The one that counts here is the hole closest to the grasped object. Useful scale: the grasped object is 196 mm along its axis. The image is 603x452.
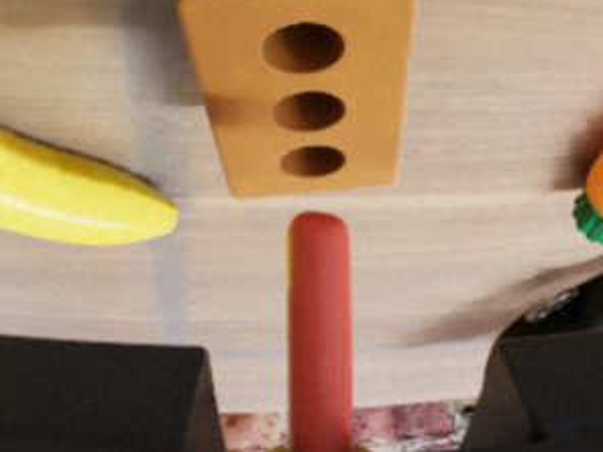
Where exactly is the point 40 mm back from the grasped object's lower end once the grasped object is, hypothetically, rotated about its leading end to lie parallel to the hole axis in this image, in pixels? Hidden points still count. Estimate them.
x=331, y=378

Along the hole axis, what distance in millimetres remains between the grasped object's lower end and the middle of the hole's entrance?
33.0 mm

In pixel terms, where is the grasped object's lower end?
x=317, y=216

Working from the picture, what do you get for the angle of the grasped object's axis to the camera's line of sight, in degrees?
63.9°

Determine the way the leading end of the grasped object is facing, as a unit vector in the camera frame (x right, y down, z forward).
[0.09, -0.78, 0.62]

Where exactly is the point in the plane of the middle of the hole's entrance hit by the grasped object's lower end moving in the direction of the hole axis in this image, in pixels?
x=306, y=103

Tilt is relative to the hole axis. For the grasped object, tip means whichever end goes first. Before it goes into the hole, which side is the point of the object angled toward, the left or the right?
It's angled toward the right.

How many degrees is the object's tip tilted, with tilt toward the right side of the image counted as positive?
7.9°

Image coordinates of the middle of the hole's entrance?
x=307, y=112

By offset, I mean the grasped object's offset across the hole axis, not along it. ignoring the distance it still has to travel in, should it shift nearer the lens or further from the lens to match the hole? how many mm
further from the lens, 4.4 mm

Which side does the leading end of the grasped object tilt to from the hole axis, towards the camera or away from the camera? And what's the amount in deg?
Away, 1.2°

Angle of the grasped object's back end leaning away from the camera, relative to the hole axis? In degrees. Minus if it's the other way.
-1.2
